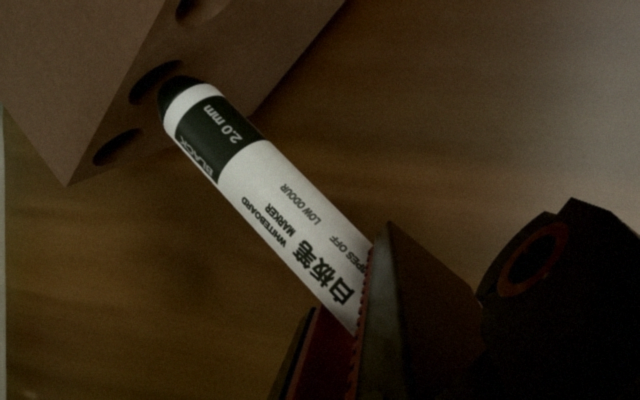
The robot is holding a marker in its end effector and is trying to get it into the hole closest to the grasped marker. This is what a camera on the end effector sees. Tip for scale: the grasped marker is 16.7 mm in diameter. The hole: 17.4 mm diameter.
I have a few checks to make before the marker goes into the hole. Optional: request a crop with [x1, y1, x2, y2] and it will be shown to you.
[40, 0, 340, 300]
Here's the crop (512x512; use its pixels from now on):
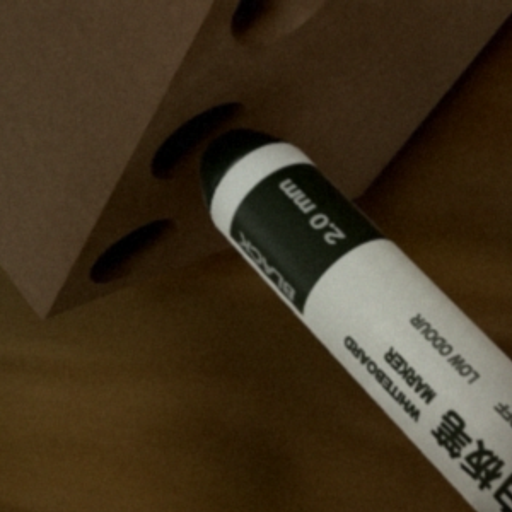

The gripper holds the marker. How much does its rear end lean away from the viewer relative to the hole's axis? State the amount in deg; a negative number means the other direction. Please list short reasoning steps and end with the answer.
If it were straight, the marker would be seen about 69° from end-on
It's seen about 54° from end-on
Its rear end leans 69 - 54 = 15° toward the viewer, so its leading end points away from the viewer
Final answer: -15

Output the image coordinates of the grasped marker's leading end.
(227,155)

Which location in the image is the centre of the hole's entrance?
(201,141)

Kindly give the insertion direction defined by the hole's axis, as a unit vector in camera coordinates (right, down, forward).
[-0.61, -0.79, 0.07]

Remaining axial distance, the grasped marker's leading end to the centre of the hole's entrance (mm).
3.9 mm

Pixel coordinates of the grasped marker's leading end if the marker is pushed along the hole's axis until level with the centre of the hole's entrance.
(211,135)

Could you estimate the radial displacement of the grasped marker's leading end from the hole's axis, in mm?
1.8 mm

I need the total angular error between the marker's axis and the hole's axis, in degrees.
16°
